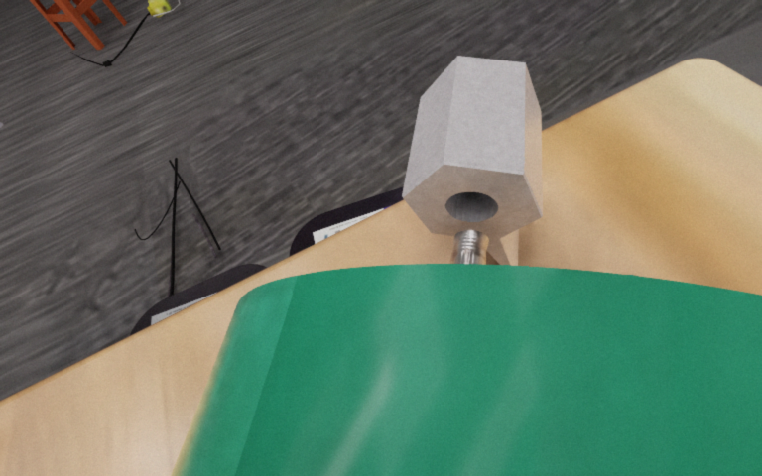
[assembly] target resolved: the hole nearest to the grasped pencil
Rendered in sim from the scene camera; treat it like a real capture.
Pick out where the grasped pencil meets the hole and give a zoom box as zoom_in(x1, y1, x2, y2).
zoom_in(430, 150, 530, 250)
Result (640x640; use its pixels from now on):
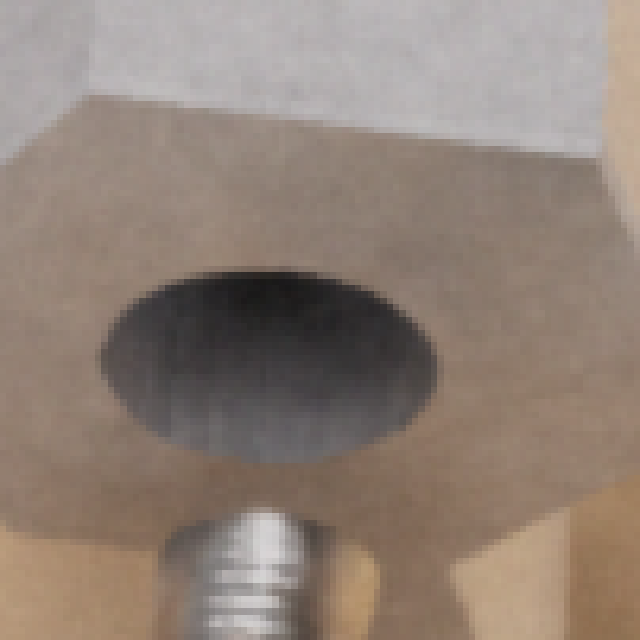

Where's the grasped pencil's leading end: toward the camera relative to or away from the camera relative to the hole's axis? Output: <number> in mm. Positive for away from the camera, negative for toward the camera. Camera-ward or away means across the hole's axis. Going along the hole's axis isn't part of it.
2

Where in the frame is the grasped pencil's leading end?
(265, 571)

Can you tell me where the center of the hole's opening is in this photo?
(264, 370)

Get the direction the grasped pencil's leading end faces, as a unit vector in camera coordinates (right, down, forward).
[0.19, -0.85, 0.49]

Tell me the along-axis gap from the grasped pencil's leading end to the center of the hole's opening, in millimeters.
8 mm

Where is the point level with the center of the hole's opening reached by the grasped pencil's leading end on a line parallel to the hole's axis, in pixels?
(280, 397)
